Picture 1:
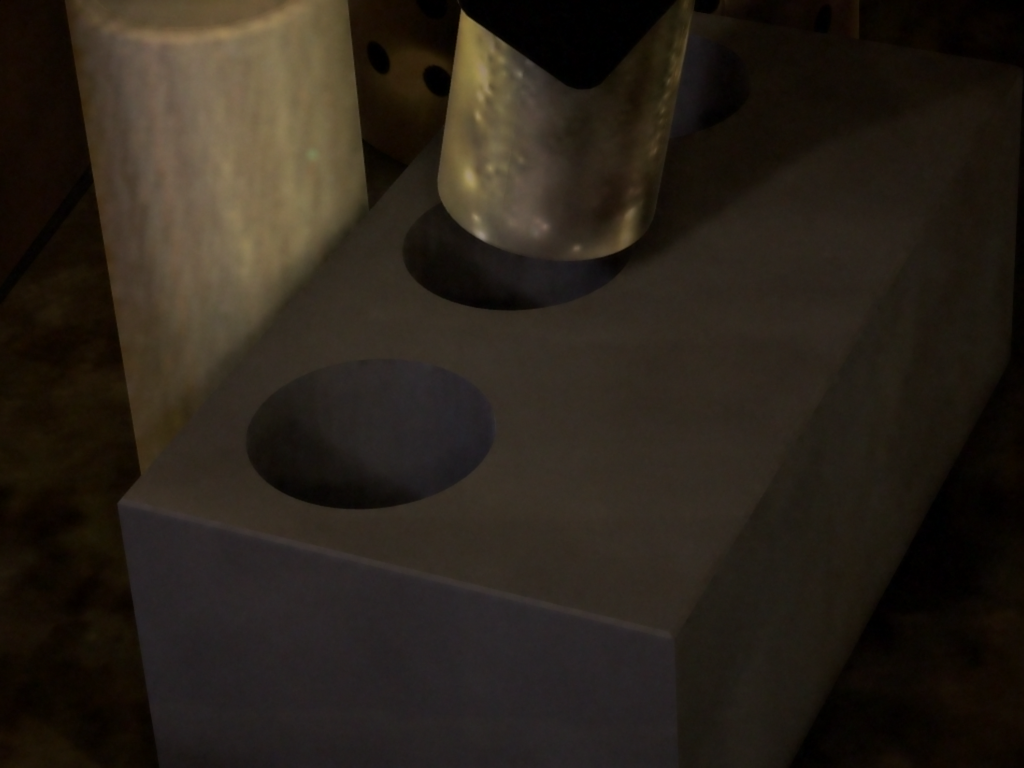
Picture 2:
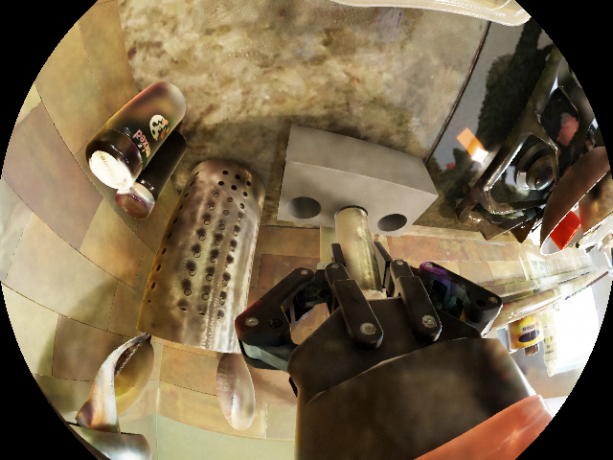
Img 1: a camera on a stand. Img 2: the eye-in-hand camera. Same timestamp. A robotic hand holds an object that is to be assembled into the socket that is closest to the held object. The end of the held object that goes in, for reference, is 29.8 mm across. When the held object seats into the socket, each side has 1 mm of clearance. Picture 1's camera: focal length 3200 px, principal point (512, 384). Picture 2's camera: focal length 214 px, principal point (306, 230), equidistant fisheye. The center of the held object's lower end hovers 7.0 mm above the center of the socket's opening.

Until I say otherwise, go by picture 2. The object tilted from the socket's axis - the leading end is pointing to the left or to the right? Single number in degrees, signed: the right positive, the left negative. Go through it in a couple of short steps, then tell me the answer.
Leading end at (351, 219)
50 mm back along its center line: (358, 265)
If it were straight, that would be at (355, 271)
The difference has a component of 2.9 px to the right
At about 1.29 px/mm, that's 2.9 / 1.29 = 2.2 mm
Its tail end leans asin(2.2 / 50) = 3° that way, so its leading end points to the left
So: -3
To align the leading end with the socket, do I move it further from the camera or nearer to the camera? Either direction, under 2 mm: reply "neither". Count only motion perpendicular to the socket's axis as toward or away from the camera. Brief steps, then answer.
Picture 2: leading end at (351, 219), socket at (351, 216)
Picture 1: leading end at (545, 198), socket at (517, 244)
Let g be the gap along the axis, d the offset away from picture 2's camera, and s the offset to the right in picture 2
s ≈ -0.4 mm
In picture 2 it looks 3.2 mm out along the axis: 0.81 g + 0.59 d = 3.2
In picture 1 it looks 4.1 mm across the axis (right is positive): -1.0 d - 0.02 s = 4.1
Solving: g = 6.9 mm, d = -4.1 mm
So: further
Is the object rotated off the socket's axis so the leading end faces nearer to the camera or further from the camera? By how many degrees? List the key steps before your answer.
If it were straight, the object would be seen about 55° from end-on
It's seen about 45° from end-on
Its tail end leans 55 - 45 = 10° nearer to the camera, so its leading end points further from the camera
So: 10° further
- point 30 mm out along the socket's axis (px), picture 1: (505, 53)
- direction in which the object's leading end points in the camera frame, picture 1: [-0.13, 0.78, 0.61]
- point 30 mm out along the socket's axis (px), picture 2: (354, 244)
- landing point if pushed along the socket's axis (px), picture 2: (350, 213)
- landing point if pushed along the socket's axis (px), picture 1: (548, 241)
